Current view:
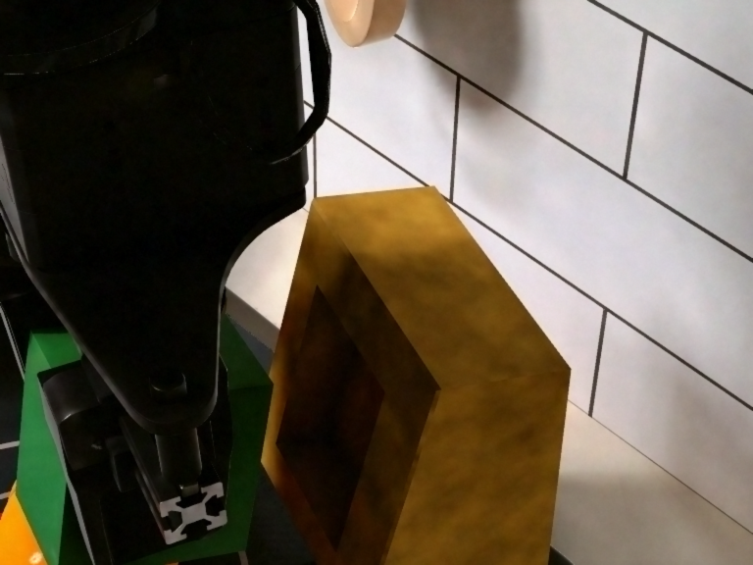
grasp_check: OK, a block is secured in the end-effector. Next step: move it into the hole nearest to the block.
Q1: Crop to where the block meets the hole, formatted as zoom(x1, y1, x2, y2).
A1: zoom(0, 95, 470, 565)
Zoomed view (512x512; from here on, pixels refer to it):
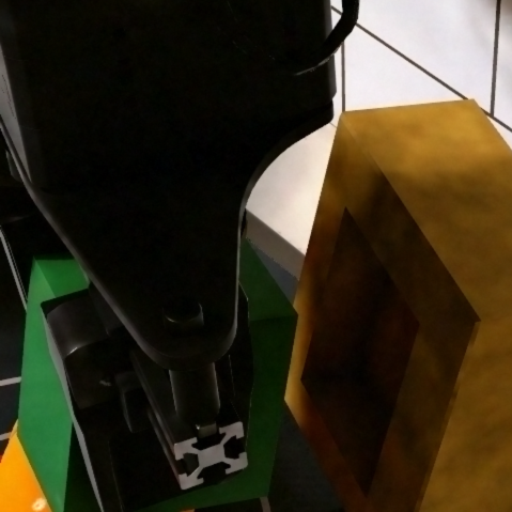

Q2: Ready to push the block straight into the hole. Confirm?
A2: No. Twist the block 8° clockwise, as seen from its back end. Then guide it straight in.
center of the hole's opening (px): (356, 353)
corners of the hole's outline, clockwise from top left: (345, 205), (419, 323), (366, 499), (300, 380)
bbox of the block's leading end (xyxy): [213, 228, 298, 496]
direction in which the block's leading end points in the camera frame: [0.89, -0.09, 0.45]
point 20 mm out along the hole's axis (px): (251, 371)
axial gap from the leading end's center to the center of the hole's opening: 18.8 mm
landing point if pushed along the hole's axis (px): (351, 346)
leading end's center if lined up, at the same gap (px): (257, 370)
